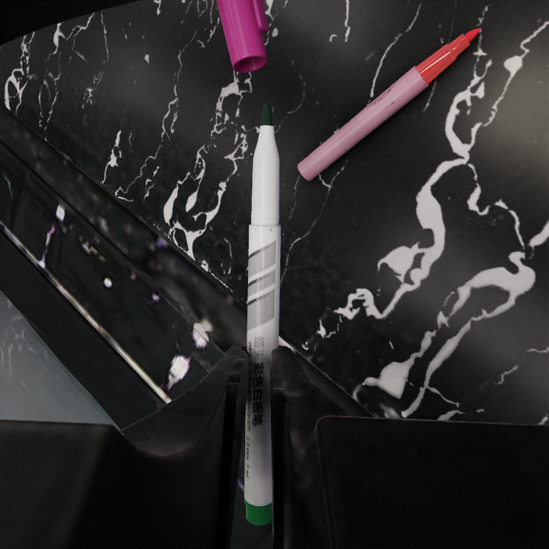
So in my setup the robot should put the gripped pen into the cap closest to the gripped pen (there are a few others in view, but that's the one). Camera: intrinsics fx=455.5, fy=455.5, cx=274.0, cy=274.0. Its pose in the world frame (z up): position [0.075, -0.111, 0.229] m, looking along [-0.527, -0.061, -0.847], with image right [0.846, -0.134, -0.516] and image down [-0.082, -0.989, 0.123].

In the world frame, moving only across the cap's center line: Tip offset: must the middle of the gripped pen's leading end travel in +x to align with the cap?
No
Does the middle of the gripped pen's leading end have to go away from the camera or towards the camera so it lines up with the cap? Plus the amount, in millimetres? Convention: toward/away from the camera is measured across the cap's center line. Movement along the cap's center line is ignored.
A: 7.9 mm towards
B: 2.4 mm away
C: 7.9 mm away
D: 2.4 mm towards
B
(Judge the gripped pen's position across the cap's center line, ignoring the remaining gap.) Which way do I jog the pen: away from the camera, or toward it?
away
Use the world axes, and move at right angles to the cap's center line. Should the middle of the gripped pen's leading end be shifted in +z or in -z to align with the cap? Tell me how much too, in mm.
-z, 0.9 mm
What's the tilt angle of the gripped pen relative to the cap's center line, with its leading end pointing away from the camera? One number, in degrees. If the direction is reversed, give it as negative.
-7
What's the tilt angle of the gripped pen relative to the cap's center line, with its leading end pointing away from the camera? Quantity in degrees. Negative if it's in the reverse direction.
-7
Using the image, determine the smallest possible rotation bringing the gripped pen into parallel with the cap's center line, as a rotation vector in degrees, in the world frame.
[1, 0, 16]
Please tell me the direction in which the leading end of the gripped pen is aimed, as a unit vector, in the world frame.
[0.18, 0.98, 0.00]
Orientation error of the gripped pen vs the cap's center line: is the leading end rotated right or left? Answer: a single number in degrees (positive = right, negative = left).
+15
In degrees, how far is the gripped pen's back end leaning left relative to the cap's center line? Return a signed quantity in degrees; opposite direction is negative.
+15
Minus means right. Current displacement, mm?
-2.4 mm
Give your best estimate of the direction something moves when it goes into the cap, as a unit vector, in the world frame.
[-0.10, 0.99, 0.01]
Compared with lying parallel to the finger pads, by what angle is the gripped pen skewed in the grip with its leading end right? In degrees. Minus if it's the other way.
0
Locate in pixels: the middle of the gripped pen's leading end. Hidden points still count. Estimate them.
(267, 102)
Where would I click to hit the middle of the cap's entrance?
(250, 64)
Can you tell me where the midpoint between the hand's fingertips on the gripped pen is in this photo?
(263, 339)
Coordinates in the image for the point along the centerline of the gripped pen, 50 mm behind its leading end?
(264, 269)
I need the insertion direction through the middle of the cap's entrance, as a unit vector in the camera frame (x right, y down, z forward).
[-0.22, -0.97, -0.02]
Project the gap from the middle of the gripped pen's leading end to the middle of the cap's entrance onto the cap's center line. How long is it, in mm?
13.1 mm
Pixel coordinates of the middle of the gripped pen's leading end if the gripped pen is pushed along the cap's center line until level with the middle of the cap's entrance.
(257, 58)
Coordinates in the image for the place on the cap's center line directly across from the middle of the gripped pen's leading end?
(260, 107)
